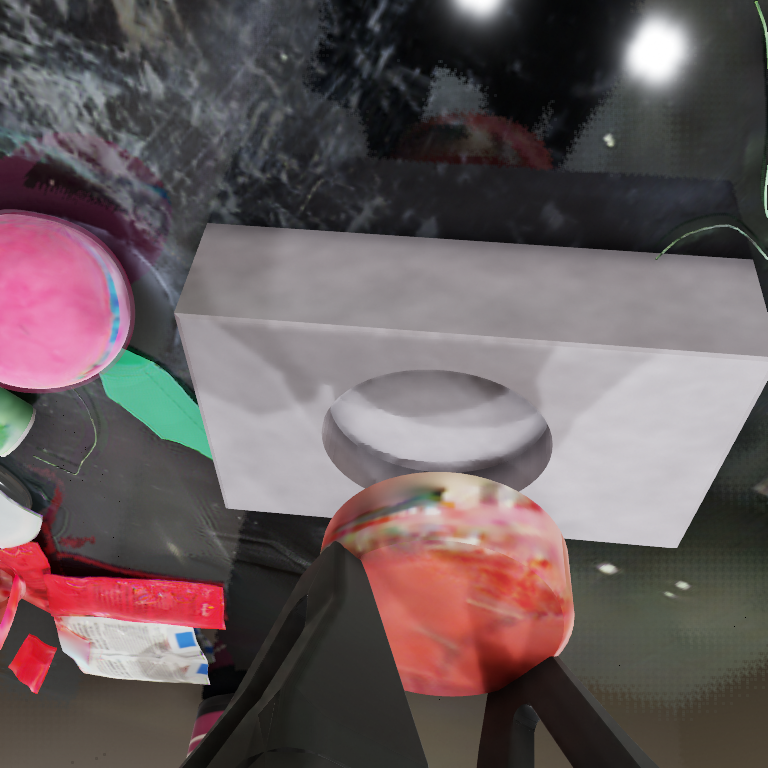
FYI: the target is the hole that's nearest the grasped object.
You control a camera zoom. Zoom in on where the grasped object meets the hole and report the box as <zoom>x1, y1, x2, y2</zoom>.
<zoom>170, 270, 600, 700</zoom>
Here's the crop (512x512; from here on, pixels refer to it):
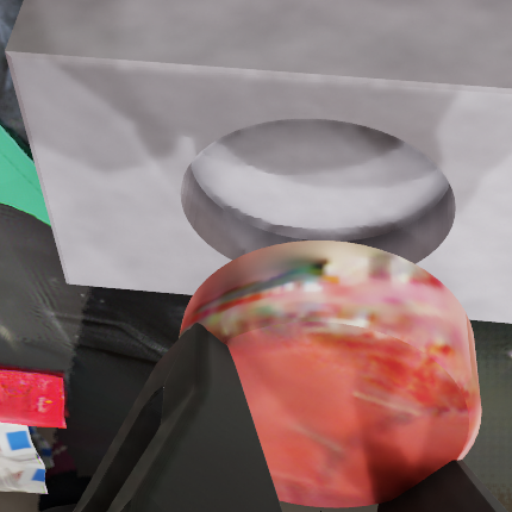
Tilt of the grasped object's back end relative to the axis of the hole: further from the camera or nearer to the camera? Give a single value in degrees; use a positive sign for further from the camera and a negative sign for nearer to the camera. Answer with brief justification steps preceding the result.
If it were straight, the grasped object would be seen about 61° from end-on
It's seen about 48° from end-on
Its back end leans 61 - 48 = 13° nearer to the camera, so its leading end points further from the camera
So: -13
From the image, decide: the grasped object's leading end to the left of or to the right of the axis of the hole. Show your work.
Leading end at (326, 340), hole at (316, 209)
Gap along the axis ≈ 28.6 mm
Pushed straight in, it lands at (333, 212)
Its miss has a component of 17.9 px to the right
Scale that way ≈ 5.04 px/mm
Offset = 17.9 / 5.04 = 3.6 mm
So: right
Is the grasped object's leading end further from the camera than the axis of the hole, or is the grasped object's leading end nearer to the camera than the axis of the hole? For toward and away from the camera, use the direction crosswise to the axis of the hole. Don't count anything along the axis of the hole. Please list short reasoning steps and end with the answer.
Leading end at (326, 340), hole at (316, 209)
Gap along the axis ≈ 28.6 mm
Pushed straight in, it lands at (333, 212)
Its miss has a component of 2.1 px further from the camera
Scale that way ≈ 2.97 px/mm
Offset = 2.1 / 2.97 = 0.7 mm
So: further
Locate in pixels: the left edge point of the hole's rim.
(180, 199)
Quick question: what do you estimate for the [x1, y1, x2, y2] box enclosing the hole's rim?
[181, 118, 455, 282]
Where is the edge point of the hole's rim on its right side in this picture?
(454, 219)
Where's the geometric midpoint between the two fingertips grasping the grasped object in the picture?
(304, 401)
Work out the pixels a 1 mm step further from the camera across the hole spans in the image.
3.0
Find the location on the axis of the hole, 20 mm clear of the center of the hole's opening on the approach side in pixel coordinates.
(309, 296)
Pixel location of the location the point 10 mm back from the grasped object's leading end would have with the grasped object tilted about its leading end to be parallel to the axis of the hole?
(323, 391)
